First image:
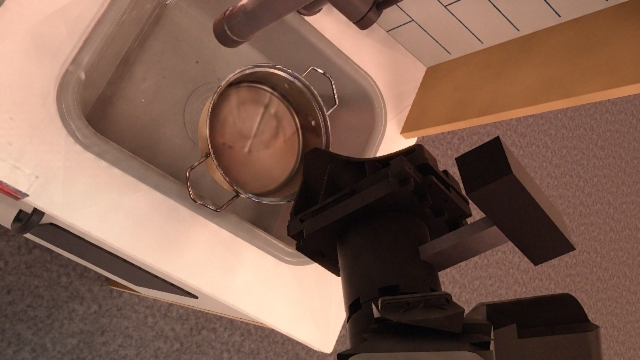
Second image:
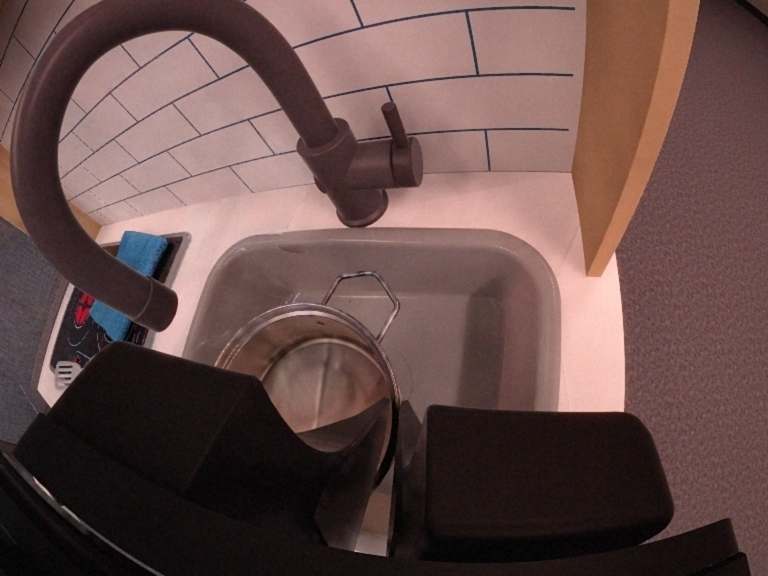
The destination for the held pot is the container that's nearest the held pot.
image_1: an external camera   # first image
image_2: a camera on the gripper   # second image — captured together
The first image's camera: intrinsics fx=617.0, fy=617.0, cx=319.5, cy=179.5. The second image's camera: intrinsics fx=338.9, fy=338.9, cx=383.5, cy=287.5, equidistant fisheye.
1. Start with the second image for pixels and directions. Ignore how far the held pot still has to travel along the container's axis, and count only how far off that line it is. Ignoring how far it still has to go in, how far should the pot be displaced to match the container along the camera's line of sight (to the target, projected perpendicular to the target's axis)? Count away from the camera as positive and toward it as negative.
+12.9 mm
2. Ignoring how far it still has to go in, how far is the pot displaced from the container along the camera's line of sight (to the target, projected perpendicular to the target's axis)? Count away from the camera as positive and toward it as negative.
-12.9 mm
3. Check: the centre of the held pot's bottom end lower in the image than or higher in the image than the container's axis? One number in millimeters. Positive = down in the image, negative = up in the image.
25.5
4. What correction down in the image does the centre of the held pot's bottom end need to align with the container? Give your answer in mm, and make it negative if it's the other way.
-25.5
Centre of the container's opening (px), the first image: (251,104)
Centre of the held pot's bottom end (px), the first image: (252,139)
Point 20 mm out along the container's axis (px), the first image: (263,99)
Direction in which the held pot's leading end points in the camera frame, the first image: [-0.55, 0.08, 0.83]
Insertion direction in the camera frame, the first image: [-0.55, 0.08, 0.83]
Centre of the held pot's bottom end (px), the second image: (319,419)
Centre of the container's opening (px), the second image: (320,368)
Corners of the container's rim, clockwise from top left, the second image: (226,244), (539,239), (511,563), (165,450)
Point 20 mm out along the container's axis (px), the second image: (301,360)
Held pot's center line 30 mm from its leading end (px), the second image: (286,412)
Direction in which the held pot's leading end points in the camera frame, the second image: [0.30, 0.42, 0.85]
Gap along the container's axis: 8.4 mm
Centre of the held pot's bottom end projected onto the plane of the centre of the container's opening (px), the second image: (327,420)
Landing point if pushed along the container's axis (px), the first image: (247,141)
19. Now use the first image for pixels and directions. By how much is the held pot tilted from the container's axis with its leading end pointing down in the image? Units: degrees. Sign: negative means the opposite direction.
0.4
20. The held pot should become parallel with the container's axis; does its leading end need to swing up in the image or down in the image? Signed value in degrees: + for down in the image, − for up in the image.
-0.4
